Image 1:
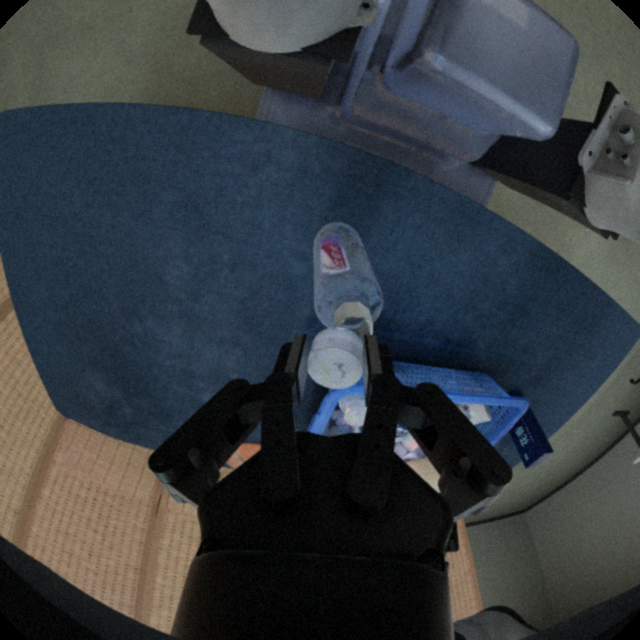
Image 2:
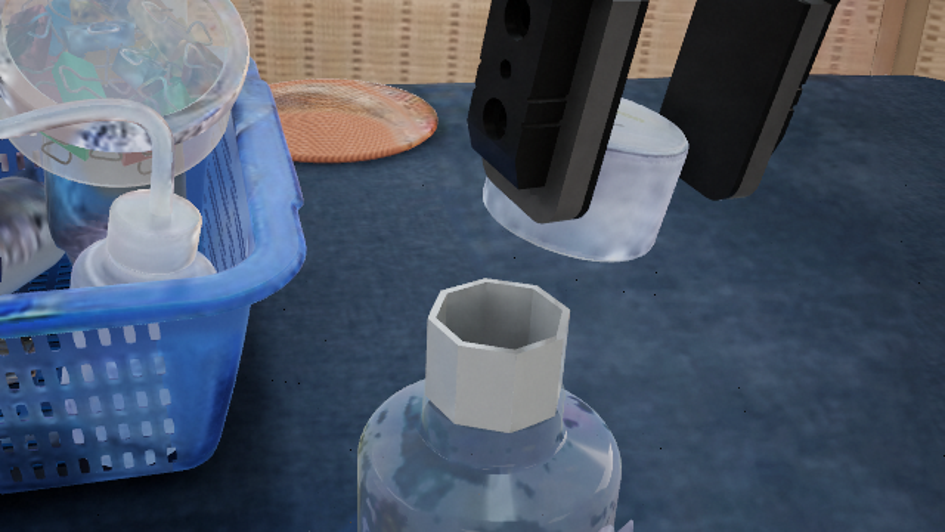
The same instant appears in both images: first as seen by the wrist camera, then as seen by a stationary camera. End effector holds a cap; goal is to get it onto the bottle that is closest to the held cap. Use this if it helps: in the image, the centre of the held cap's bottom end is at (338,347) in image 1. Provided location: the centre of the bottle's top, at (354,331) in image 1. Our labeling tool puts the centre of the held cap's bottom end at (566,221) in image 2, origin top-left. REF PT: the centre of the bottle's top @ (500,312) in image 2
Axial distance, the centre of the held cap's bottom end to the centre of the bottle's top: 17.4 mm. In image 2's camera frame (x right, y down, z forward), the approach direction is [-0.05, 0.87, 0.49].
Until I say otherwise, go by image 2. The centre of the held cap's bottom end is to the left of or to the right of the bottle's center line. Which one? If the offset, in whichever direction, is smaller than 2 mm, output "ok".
Right
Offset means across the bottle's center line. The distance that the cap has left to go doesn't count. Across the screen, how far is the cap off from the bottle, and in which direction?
11 mm to the right
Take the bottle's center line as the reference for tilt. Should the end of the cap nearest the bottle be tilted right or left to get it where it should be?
right
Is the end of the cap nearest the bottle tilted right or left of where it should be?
left
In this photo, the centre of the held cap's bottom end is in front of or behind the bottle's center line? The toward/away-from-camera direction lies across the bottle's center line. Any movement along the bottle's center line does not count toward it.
Behind
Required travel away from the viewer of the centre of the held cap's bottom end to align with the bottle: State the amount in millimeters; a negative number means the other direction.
-6
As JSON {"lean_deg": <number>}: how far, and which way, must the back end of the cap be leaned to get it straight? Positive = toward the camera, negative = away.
{"lean_deg": 3}
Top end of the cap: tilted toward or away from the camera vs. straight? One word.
away
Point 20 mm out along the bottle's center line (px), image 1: (358,351)
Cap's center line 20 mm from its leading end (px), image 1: (334,368)
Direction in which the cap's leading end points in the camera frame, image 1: [0.15, -0.52, 0.84]
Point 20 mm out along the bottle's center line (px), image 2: (507,218)
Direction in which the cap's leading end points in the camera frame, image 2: [-0.24, 0.86, 0.44]
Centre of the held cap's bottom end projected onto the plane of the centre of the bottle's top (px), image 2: (557,300)
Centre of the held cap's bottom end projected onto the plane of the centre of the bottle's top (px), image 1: (336,331)
